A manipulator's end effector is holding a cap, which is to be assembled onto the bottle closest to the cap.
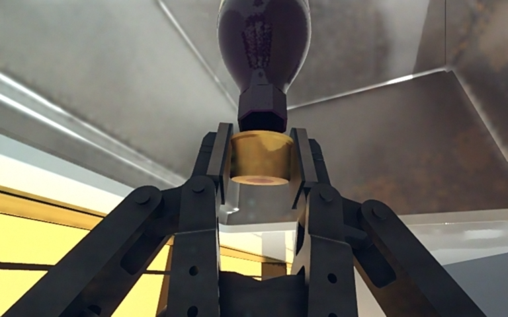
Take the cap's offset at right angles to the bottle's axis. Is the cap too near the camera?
No
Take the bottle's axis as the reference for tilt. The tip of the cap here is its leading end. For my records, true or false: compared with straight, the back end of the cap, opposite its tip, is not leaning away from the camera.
False
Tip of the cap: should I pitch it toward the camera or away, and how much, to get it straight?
Away, 14.0°
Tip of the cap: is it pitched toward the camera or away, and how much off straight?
Toward, 14.0°
